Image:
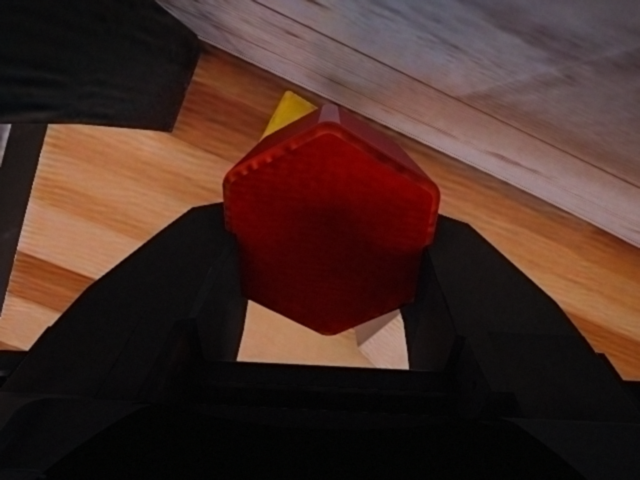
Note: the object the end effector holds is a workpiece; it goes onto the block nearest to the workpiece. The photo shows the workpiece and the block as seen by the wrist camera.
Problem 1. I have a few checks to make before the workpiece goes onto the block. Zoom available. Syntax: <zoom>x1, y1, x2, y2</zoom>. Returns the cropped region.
<zoom>150, 30, 450, 330</zoom>
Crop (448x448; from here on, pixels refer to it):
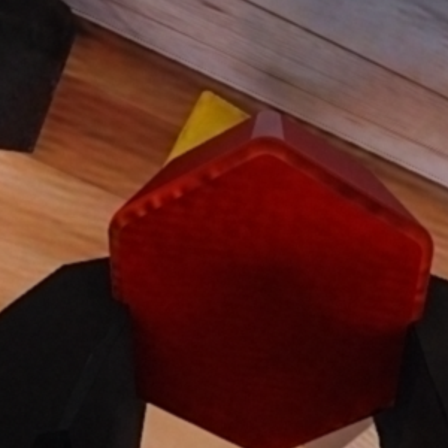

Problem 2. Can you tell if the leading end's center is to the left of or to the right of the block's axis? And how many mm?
Right, 7 mm

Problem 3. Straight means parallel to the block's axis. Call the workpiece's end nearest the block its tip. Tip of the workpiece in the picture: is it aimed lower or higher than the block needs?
higher

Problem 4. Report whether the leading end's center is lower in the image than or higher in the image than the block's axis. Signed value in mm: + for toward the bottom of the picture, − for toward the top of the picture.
6
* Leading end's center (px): [267, 229]
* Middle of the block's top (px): [232, 196]
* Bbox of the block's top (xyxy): [134, 89, 332, 293]
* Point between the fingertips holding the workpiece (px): [265, 318]
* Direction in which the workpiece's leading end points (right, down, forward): [0.03, -0.40, 0.92]
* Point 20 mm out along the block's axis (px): [228, 205]
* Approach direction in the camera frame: [0.00, -0.27, 0.96]
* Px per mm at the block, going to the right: 5.1
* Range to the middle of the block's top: 11.4 cm
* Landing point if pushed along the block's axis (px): [267, 225]
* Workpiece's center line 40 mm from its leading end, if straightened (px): [277, 272]
